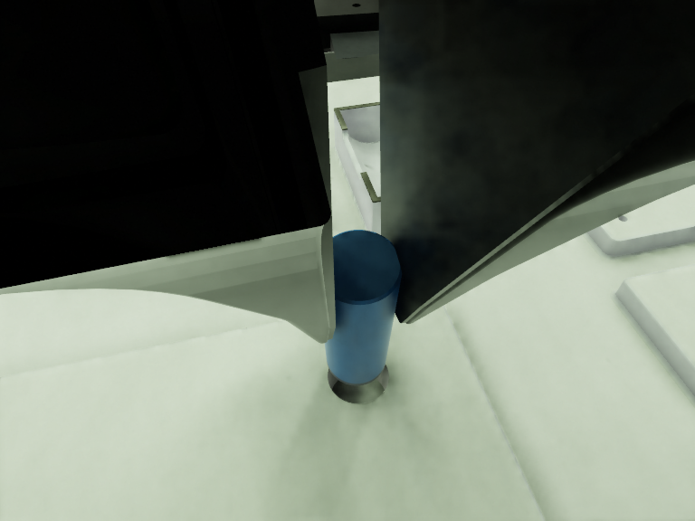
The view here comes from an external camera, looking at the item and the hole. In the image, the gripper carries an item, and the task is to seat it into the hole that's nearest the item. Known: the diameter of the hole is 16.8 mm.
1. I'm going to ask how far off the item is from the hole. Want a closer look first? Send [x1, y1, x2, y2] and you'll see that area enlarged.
[180, 170, 530, 520]
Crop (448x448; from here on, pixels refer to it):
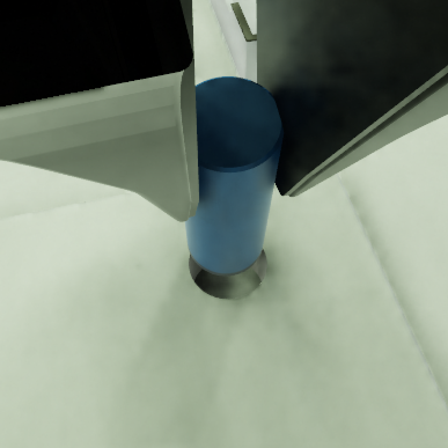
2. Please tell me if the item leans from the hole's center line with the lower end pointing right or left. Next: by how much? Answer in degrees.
1° left
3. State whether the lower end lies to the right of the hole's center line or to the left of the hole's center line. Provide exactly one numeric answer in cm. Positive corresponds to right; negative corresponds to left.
-0.06
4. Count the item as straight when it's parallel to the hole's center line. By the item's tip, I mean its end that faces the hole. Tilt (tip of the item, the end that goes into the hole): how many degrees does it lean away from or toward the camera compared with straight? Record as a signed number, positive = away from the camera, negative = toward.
12°
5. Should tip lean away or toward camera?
toward
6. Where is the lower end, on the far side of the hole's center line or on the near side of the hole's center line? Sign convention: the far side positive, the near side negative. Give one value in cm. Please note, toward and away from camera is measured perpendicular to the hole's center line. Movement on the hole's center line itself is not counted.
0.20
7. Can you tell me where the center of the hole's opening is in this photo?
(227, 262)
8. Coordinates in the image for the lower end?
(225, 239)
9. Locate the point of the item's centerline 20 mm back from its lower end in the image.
(227, 202)
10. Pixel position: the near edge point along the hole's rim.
(227, 298)
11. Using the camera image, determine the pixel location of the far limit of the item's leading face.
(225, 203)
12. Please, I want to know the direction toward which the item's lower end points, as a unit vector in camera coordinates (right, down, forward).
[0.00, 0.51, 0.86]
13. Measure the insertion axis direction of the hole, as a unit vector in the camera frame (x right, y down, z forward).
[0.01, 0.68, 0.74]
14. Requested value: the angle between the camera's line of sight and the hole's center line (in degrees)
29
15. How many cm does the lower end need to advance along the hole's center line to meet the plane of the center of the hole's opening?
0.62 cm
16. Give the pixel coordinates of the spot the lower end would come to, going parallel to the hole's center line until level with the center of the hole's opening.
(225, 254)
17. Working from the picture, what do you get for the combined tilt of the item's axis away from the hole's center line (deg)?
12
